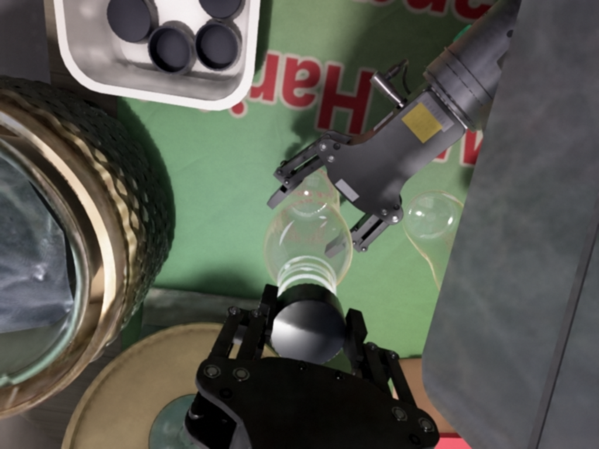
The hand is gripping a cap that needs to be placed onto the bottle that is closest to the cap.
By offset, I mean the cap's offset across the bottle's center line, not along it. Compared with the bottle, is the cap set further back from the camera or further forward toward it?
Further back
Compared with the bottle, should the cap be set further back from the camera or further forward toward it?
Further forward
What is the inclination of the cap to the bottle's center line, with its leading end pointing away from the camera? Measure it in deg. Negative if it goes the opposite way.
6
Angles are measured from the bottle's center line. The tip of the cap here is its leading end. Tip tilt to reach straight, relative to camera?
6° toward the camera.
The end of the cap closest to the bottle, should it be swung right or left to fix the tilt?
It should be swung right.
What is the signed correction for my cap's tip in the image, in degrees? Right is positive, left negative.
2°
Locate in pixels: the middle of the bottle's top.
(306, 300)
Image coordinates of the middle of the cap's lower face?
(307, 316)
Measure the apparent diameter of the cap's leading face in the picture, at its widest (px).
72 px
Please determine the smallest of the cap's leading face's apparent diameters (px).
64 px
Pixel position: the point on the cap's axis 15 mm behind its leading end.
(308, 331)
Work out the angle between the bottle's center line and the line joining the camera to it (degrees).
34 deg
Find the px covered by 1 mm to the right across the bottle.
1.8
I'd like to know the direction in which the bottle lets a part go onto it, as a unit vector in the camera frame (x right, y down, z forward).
[0.03, -0.37, 0.93]
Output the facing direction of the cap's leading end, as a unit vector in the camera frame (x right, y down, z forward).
[-0.01, -0.27, 0.96]
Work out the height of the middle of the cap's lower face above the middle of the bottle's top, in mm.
5.9 mm
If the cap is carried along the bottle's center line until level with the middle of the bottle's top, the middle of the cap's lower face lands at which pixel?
(307, 309)
